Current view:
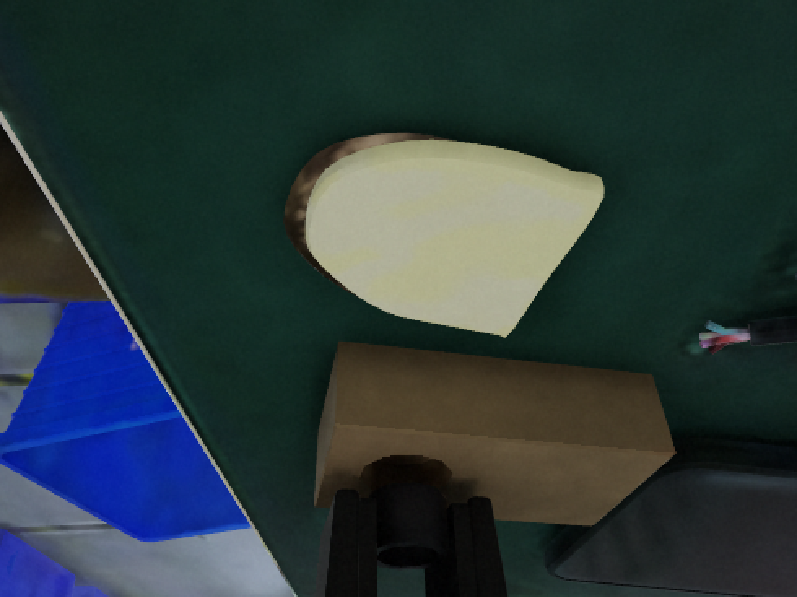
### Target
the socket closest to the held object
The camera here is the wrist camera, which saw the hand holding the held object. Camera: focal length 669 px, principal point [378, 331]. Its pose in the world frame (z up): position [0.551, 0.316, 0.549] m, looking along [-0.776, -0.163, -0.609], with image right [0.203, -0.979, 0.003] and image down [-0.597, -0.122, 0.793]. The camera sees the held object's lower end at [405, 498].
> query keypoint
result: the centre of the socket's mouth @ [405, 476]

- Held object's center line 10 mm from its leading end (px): [407, 552]
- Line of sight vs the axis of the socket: 65 deg
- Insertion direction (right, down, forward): [0.00, -0.79, 0.61]
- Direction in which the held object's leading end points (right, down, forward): [-0.02, -0.79, 0.61]
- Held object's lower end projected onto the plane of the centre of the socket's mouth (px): [405, 485]

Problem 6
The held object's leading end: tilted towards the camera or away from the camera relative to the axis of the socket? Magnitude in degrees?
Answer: 0 deg

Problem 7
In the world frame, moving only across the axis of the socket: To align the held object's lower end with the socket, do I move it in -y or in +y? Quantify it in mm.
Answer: +y, 0.8 mm

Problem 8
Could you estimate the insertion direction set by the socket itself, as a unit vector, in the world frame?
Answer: [0.00, 0.00, -1.00]

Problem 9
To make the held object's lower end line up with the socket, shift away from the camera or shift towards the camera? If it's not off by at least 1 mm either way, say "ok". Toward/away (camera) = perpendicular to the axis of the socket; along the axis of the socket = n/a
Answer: Towards

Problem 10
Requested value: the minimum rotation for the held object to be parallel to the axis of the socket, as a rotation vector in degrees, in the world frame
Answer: [-1, 0, 0]

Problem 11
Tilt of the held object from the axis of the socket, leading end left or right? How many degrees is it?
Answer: Left, 1 deg
